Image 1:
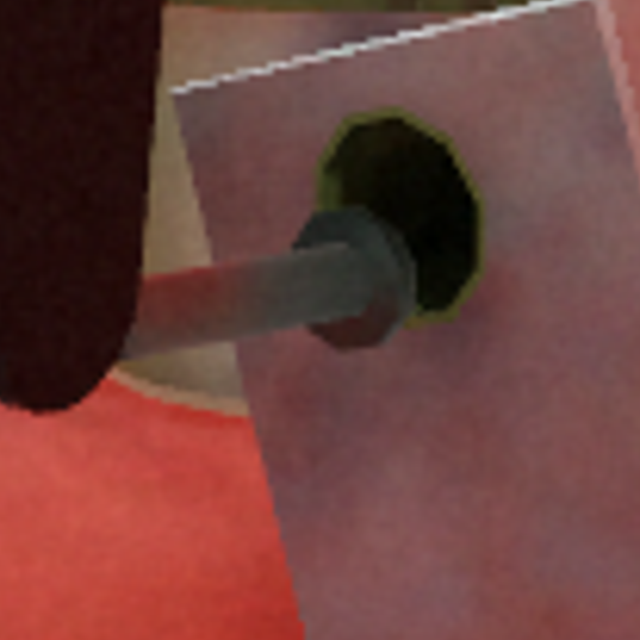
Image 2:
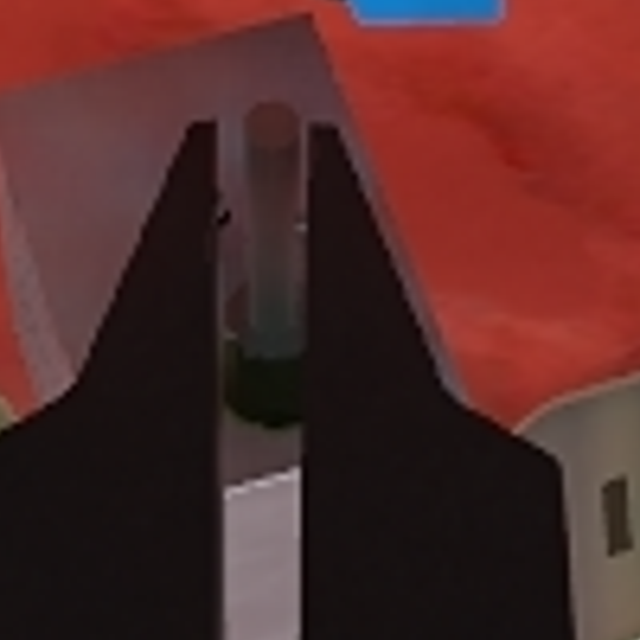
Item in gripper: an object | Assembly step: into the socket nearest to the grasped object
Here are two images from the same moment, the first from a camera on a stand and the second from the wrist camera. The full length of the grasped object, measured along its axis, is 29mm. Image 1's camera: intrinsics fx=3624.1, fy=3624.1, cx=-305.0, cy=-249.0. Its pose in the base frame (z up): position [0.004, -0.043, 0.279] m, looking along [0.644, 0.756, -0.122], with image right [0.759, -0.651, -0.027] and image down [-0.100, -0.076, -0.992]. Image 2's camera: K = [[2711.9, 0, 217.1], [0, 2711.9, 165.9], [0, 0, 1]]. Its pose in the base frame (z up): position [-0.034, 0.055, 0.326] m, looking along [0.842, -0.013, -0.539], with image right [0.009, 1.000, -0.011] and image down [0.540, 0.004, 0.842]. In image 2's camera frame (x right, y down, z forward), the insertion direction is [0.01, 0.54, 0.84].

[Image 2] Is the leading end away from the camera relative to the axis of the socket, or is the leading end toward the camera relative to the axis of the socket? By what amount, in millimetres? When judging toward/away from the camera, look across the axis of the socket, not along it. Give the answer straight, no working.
away, 2.2 mm
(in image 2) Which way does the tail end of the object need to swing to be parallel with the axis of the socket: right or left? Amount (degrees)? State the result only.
0 degrees
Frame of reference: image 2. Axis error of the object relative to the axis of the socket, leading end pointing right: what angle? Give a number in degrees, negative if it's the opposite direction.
0
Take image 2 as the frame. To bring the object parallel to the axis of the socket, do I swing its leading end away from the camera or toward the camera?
toward
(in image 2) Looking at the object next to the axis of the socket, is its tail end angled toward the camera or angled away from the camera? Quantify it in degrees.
toward, 5 degrees
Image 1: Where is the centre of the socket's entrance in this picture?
[398, 217]
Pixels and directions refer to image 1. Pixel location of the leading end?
[378, 273]
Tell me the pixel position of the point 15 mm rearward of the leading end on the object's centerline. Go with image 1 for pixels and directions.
[150, 316]
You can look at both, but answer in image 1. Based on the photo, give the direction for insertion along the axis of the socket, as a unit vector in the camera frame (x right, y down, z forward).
[0.76, -0.10, 0.64]
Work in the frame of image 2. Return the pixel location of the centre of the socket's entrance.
[275, 369]
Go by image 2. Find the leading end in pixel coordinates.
[272, 329]
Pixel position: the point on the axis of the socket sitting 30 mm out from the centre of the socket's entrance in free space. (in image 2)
[280, 126]
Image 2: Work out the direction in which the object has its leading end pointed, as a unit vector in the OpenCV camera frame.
[0.02, 0.47, 0.88]
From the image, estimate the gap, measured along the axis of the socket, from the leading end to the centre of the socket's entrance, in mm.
1.7 mm
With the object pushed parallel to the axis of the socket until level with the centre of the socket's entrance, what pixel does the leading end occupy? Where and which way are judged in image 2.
[272, 341]
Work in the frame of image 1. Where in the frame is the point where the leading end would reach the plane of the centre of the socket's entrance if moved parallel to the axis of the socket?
[402, 266]
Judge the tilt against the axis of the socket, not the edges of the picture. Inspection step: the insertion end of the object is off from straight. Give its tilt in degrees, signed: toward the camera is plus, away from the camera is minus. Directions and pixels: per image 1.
-2°
